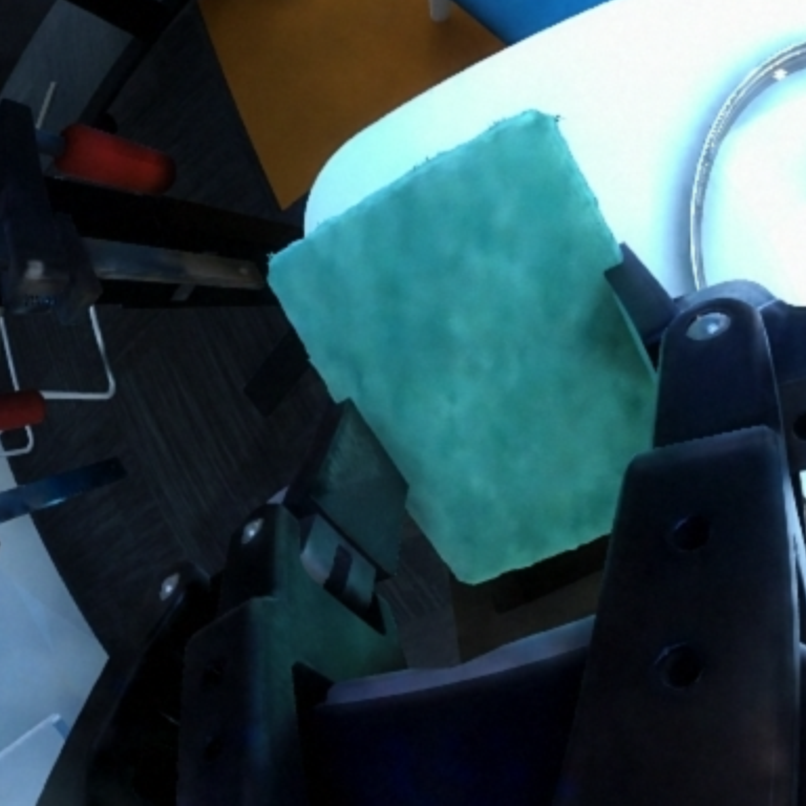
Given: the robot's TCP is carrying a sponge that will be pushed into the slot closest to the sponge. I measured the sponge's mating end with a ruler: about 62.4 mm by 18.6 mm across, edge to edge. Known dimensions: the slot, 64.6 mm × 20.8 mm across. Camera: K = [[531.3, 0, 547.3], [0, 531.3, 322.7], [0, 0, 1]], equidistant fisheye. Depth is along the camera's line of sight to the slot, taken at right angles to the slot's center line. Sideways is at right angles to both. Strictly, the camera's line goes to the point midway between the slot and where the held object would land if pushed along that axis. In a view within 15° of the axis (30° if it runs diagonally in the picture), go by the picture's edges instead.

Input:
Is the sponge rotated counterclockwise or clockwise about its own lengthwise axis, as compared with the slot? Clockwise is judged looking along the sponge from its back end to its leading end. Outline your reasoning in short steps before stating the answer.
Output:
Across its leading end, its midline runs from (478, 568) to (705, 473)
Matched to the slot, that would run from (478, 572) to (703, 470)
So it's rolled about 3° clockwise
Final answer: clockwise
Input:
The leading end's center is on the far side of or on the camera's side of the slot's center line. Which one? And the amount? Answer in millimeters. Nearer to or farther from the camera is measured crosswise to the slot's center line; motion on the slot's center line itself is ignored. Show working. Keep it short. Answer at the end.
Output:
Leading end at (588, 526), slot at (599, 532)
Gap along the axis ≈ 10.0 mm
Pushed straight in, it lands at (607, 544)
Its miss has a component of 13.4 px towards the camera
Scale that way ≈ 3.31 px/mm
Offset = 13.4 / 3.31 = 4.0 mm
Final answer: camera's side, 4.0 mm
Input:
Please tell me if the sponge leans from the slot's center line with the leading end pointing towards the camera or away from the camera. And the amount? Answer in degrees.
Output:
towards, 17°
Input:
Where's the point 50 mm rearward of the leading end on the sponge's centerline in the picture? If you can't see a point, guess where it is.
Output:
(478, 332)
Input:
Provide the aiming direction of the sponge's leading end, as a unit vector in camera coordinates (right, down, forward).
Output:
[0.45, 0.87, 0.22]
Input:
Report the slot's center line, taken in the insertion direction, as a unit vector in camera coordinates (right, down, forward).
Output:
[0.49, 0.69, 0.53]
